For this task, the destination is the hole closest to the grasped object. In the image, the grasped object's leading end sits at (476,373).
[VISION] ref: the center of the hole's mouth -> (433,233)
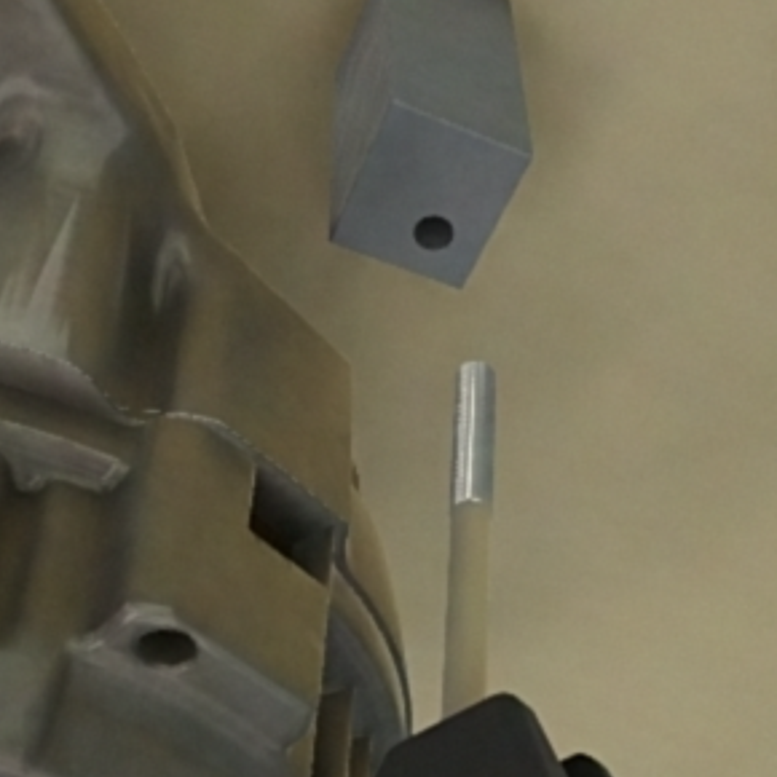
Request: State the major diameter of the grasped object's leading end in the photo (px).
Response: 40 px
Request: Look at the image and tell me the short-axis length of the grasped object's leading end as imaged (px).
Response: 31 px
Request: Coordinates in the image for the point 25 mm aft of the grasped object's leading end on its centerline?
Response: (470,519)
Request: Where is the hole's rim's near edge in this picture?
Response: (432,215)
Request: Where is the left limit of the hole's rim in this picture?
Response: (413,234)
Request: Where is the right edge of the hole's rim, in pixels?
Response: (454,232)
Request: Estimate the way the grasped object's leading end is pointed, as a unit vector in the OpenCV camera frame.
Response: [0.00, -0.72, 0.69]
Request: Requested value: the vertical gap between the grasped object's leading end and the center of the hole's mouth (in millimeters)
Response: 29.3 mm
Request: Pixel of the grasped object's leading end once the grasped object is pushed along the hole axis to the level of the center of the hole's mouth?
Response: (465,237)
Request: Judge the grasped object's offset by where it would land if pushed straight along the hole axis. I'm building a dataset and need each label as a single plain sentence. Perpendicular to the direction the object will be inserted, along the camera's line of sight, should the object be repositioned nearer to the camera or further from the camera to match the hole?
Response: It should be repositioned nearer to the camera.
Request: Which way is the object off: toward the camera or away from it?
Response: Away from the camera, 0.9 mm.
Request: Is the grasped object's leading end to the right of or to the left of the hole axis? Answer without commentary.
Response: Right
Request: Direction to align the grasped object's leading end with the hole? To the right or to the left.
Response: Left
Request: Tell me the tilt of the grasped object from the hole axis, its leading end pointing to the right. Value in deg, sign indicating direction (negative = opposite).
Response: 4
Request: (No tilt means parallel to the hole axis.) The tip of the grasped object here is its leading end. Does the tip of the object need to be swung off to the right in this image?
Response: No.
